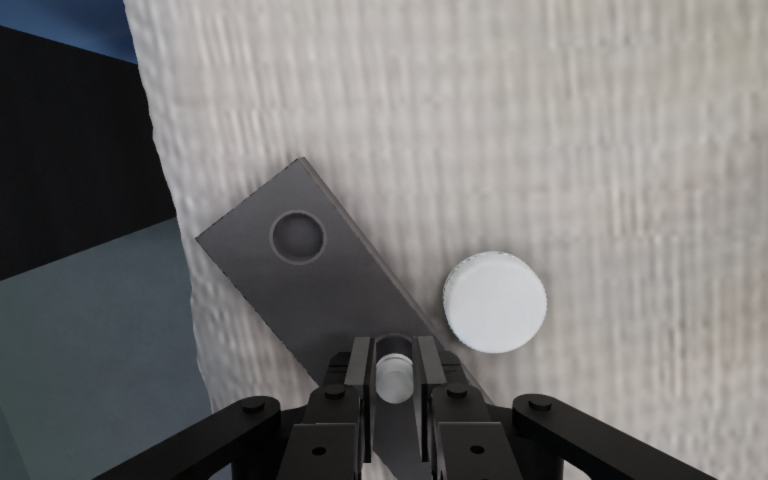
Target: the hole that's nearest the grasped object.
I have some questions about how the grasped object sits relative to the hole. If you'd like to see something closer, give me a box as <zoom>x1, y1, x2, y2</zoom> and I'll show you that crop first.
<zoom>340, 300, 460, 420</zoom>
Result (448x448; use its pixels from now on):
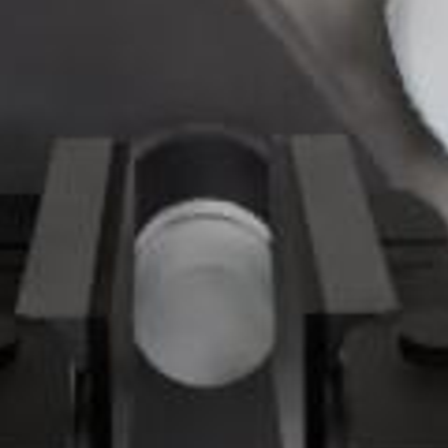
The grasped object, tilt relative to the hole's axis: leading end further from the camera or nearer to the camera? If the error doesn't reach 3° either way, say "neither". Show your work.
If it were straight, the grasped object would be seen about 28° from end-on
It's seen about 29° from end-on
Its tail end leans 29 - 28 = 1° further from the camera, so its leading end points nearer to the camera
Final answer: neither
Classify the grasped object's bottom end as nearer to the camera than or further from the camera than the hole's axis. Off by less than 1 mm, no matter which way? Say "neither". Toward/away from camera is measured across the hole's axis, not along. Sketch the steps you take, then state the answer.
Leading end at [205, 268], hole at [200, 216]
Gap along the axis ≈ 15.9 mm
Pushed straight in, it lands at [204, 191]
Its miss has a component of 25.0 px nearer to the camera
Scale that way ≈ 9.04 px/mm
Offset = 25.0 / 9.04 = 2.8 mm
Final answer: Nearer
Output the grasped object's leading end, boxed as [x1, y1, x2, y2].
[130, 199, 281, 334]
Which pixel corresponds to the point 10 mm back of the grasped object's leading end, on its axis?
[205, 324]
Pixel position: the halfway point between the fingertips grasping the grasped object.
[203, 275]
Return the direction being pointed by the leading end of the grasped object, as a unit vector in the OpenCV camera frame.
[0.02, -0.22, 0.97]
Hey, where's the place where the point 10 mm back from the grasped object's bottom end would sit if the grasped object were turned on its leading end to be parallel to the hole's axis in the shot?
[205, 324]
